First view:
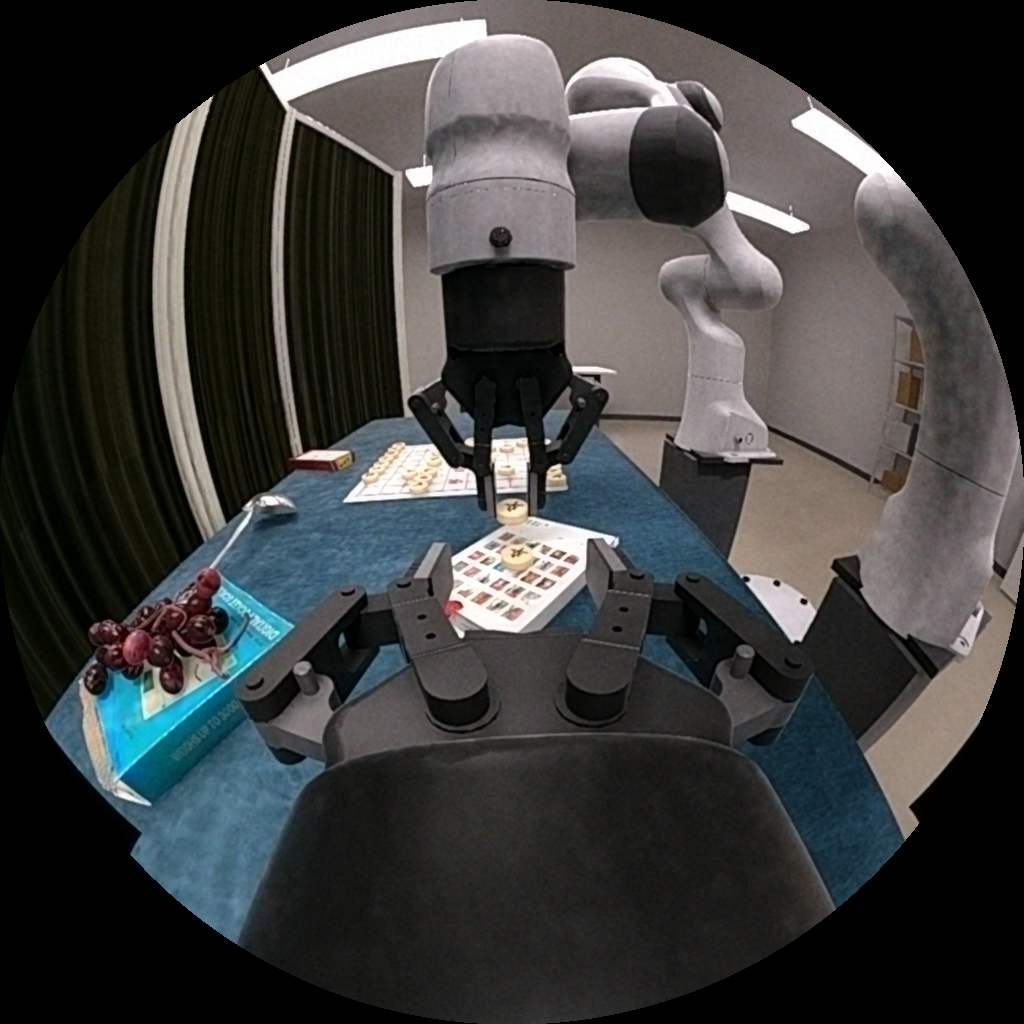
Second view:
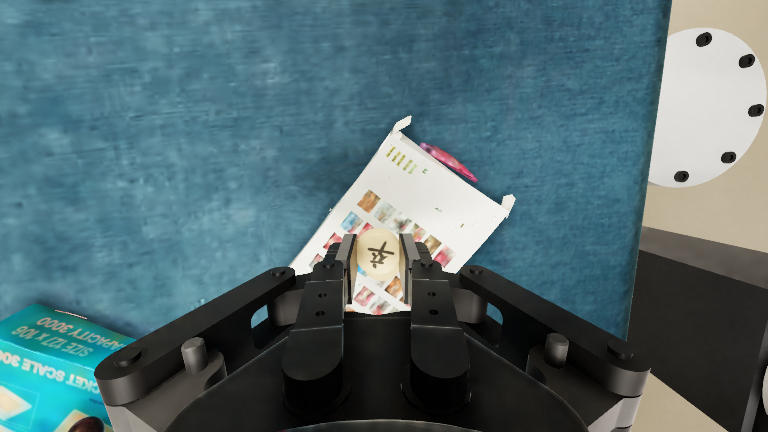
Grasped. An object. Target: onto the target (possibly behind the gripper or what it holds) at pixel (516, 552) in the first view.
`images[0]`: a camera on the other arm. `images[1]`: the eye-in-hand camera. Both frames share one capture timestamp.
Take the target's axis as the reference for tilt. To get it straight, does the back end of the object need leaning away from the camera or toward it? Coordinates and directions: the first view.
Away from the camera

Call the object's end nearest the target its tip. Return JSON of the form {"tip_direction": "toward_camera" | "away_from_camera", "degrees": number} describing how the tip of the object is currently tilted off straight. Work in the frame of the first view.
{"tip_direction": "away_from_camera", "degrees": 5}

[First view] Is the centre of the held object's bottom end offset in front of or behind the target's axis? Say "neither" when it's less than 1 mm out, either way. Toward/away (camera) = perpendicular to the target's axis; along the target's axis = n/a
Behind
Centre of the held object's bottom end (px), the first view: (512, 517)
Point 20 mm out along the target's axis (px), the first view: (516, 529)
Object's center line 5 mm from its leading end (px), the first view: (512, 511)
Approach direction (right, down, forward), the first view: [0.03, 0.90, 0.44]
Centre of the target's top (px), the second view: (382, 263)
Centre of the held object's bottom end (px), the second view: (378, 248)
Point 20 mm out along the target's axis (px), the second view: (382, 274)
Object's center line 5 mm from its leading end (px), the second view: (378, 251)
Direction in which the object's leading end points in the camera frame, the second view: [-0.02, -0.25, 0.97]
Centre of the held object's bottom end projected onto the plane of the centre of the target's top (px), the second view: (378, 239)
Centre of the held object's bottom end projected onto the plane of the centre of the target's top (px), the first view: (513, 541)
